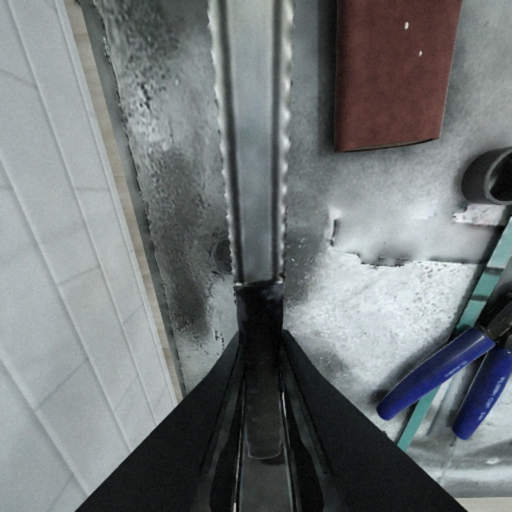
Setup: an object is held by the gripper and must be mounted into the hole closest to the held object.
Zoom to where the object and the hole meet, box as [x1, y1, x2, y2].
[160, 312, 360, 512]
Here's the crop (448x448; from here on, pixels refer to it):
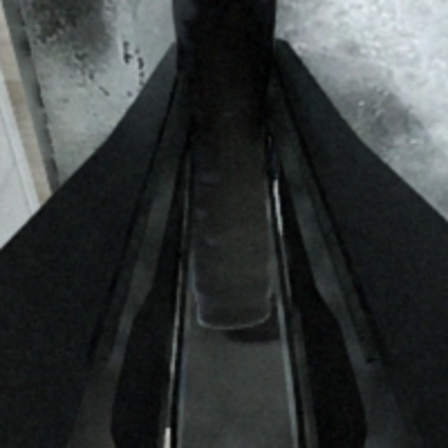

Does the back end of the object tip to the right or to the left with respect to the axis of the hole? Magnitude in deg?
0 deg

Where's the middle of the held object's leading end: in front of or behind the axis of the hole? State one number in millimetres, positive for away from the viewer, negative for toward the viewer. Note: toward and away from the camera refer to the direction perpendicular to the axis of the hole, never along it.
-7.9

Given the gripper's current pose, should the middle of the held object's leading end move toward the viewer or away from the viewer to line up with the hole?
Away
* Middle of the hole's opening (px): (260, 316)
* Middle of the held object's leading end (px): (233, 317)
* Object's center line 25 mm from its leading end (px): (232, 271)
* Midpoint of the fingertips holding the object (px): (225, 66)
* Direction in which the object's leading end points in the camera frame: [0.03, 0.91, 0.41]
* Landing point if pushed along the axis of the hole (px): (233, 348)
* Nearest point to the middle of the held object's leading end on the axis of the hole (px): (261, 286)
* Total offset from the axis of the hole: 11.3 mm
